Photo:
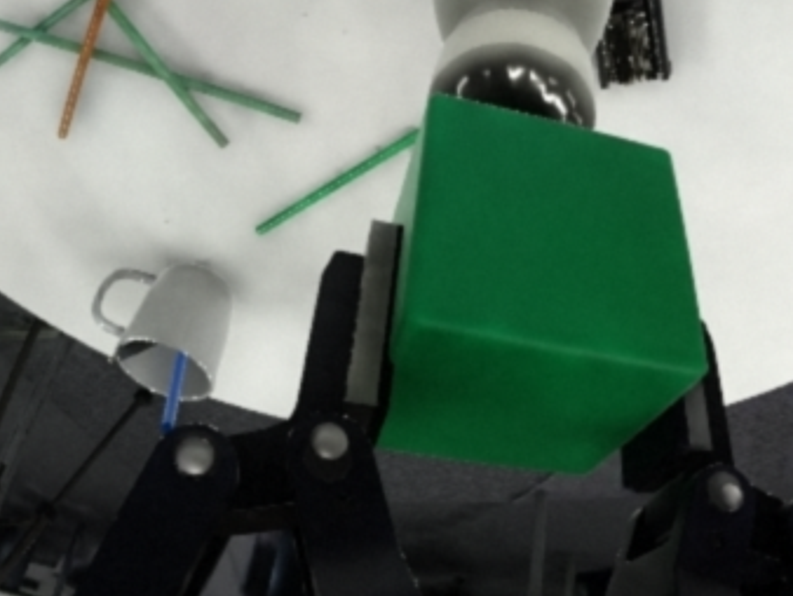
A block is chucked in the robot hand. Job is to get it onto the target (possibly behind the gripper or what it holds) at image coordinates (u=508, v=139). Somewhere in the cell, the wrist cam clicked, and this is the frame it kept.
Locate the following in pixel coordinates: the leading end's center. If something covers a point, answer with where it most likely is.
(517,200)
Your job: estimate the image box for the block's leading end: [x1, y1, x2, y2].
[384, 87, 672, 284]
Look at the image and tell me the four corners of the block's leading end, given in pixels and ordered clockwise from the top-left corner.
(431,87), (672,147), (580,284), (384,246)
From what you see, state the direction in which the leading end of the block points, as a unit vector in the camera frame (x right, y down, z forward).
[0.05, -0.79, 0.61]
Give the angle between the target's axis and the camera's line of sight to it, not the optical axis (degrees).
38°
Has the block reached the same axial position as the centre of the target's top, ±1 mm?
No
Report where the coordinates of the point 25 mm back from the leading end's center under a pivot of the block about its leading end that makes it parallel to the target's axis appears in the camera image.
(510,289)
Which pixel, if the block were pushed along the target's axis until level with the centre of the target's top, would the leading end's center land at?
(522,129)
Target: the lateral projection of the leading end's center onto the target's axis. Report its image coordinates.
(502,210)
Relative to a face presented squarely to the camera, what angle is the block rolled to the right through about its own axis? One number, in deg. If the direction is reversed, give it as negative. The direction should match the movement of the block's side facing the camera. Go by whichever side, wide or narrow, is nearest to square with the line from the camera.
18
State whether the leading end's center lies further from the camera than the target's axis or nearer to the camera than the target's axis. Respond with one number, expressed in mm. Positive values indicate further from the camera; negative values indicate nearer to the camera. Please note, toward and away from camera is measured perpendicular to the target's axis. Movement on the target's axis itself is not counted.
-3
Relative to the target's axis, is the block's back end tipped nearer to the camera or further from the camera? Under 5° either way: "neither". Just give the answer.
Further
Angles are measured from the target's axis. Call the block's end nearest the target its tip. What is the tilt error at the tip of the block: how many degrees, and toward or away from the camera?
6° toward the camera
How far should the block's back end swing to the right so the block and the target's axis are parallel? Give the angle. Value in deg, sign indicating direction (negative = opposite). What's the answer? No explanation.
-3
